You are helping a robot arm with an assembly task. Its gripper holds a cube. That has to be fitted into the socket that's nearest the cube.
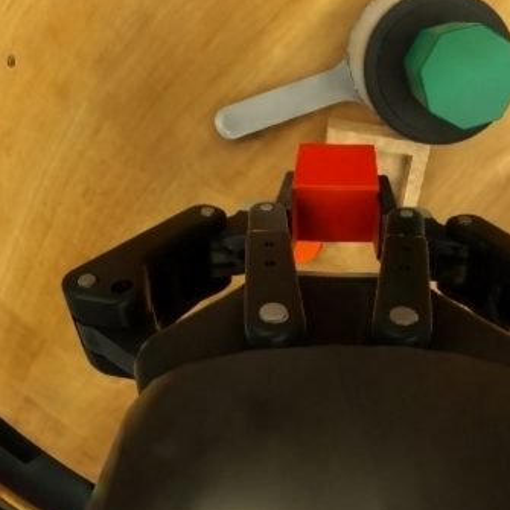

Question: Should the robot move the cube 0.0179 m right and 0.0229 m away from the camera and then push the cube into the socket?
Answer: Not yet. Swing the cube's rear end 12.5 degrees towards the camera, pivoting on its leading end. Turn it 7.7 degrees clockwise, as seen from its rear end. Then make that move, and guide it straight in.
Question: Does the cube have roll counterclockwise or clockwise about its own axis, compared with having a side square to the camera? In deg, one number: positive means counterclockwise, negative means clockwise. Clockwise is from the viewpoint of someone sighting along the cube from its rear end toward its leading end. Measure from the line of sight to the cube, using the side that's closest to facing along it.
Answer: 0.3
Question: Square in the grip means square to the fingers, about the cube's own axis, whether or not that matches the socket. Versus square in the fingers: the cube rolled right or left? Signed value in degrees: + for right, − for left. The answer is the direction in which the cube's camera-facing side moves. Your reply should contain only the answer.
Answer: -1.8
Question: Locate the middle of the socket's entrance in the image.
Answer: (373, 179)
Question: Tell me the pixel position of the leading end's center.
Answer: (336, 170)
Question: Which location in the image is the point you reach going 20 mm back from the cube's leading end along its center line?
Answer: (336, 196)
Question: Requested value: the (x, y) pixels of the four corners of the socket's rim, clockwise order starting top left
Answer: (344, 145), (413, 155), (401, 210), (335, 201)
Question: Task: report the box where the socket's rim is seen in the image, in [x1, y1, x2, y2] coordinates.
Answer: [335, 145, 413, 210]
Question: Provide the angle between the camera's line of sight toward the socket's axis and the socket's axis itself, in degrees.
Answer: 22.2
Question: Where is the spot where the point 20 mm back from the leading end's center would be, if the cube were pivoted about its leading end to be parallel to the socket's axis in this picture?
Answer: (336, 187)
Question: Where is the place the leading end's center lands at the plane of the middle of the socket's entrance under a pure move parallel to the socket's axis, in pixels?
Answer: (337, 143)
